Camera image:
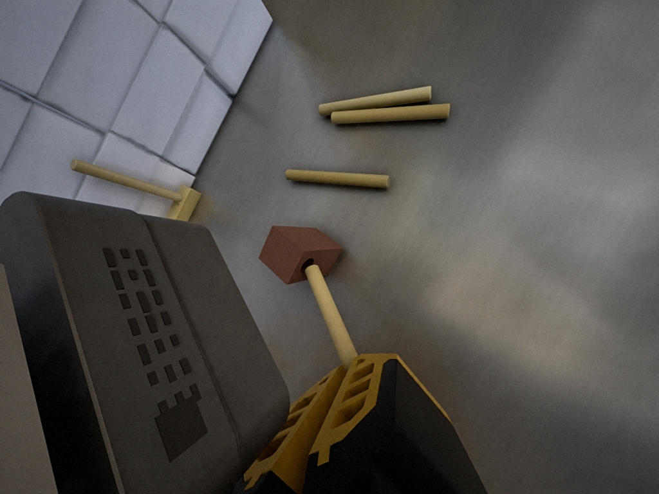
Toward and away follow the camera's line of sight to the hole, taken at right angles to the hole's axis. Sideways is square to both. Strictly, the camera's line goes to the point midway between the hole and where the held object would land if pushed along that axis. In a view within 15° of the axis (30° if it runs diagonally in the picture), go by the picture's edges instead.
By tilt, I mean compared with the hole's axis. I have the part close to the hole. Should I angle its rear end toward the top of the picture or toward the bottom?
Top
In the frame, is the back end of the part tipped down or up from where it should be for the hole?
down
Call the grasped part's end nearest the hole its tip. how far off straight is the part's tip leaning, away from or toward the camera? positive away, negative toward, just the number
+5°
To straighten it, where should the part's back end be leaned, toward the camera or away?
It should be leaned away from the camera.
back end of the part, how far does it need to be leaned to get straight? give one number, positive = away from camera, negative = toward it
+5°
